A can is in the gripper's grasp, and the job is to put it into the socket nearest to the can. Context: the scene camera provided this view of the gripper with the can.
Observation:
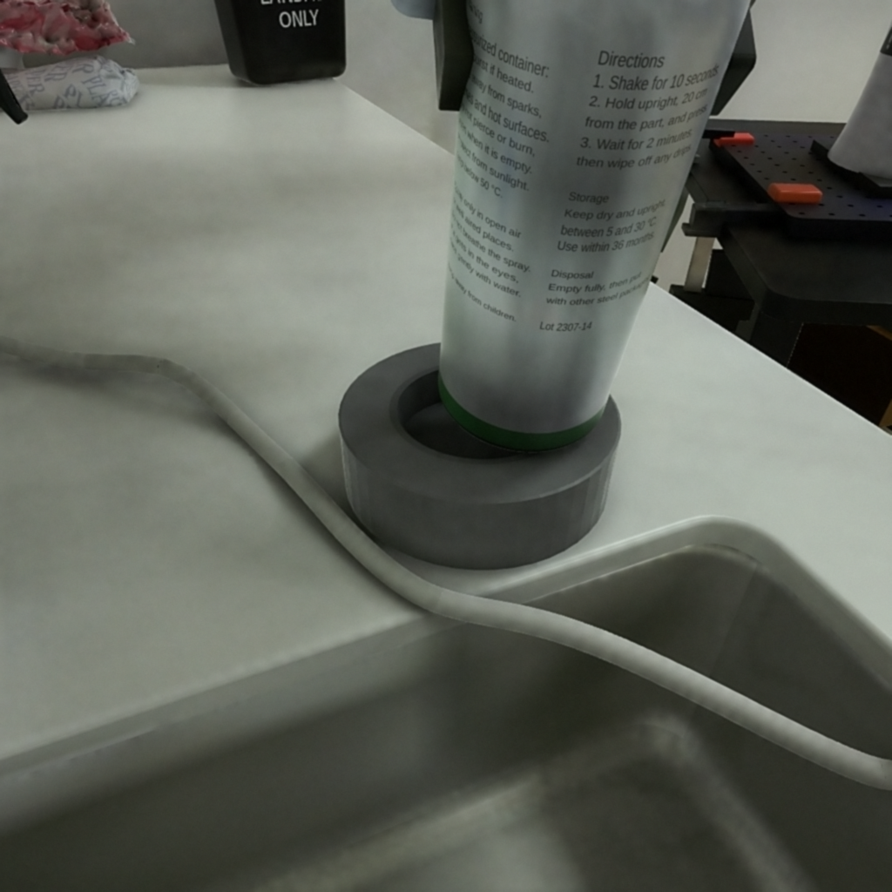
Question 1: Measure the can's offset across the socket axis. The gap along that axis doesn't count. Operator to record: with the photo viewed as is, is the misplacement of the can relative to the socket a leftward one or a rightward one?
Rightward
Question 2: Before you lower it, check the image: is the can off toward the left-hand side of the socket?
No
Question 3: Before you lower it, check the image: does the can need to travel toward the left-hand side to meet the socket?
Yes
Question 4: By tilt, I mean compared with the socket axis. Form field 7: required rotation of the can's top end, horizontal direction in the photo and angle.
Left, 4°
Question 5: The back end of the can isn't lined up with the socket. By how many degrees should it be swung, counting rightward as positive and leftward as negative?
-4°
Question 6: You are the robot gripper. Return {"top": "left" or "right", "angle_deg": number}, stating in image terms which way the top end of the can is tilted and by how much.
{"top": "right", "angle_deg": 4}
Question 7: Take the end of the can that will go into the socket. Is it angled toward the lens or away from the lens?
Away from the lens
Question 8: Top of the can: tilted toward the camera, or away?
Toward
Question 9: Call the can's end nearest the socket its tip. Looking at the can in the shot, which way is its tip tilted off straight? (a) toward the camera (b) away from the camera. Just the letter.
b
